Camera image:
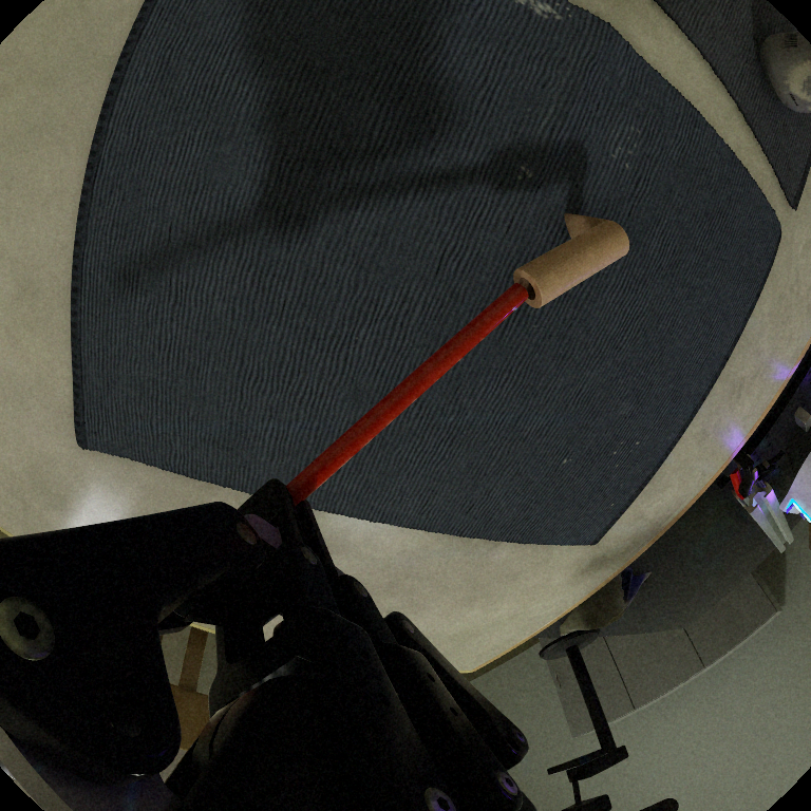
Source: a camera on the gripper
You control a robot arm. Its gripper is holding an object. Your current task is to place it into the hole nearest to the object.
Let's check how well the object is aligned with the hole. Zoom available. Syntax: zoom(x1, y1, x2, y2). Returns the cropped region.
zoom(450, 240, 560, 350)
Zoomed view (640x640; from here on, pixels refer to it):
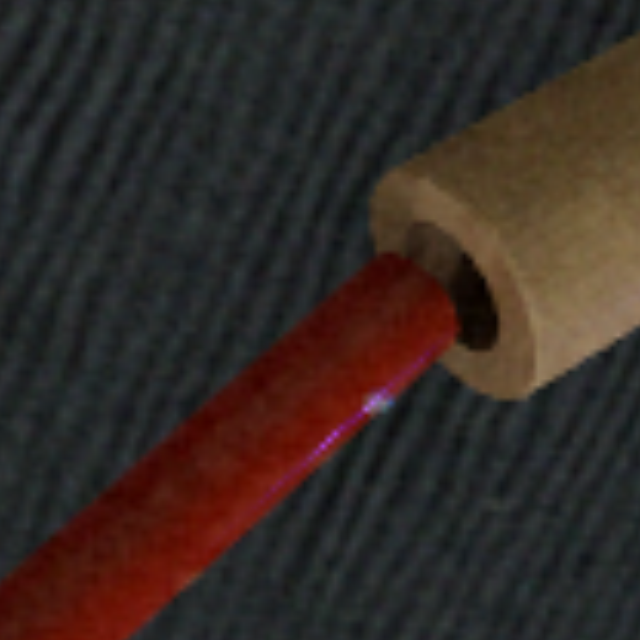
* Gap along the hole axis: 3 mm
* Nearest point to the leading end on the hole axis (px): (420, 305)
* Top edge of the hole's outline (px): (411, 223)
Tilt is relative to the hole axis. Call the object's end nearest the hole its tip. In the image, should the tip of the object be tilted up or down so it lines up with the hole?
down
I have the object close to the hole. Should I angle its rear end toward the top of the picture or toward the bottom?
Top
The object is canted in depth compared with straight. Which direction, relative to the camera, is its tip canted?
Away from the camera
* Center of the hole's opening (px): (450, 287)
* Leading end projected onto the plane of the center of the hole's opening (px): (444, 282)
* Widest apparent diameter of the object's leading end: 118 px
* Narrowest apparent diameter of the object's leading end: 61 px
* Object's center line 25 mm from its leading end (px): (143, 539)
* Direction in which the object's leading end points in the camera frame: [0.74, -0.66, 0.13]
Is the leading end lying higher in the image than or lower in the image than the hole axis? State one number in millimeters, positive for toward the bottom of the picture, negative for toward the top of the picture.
0
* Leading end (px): (413, 300)
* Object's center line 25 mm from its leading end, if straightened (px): (90, 494)
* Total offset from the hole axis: 1 mm
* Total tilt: 11 degrees
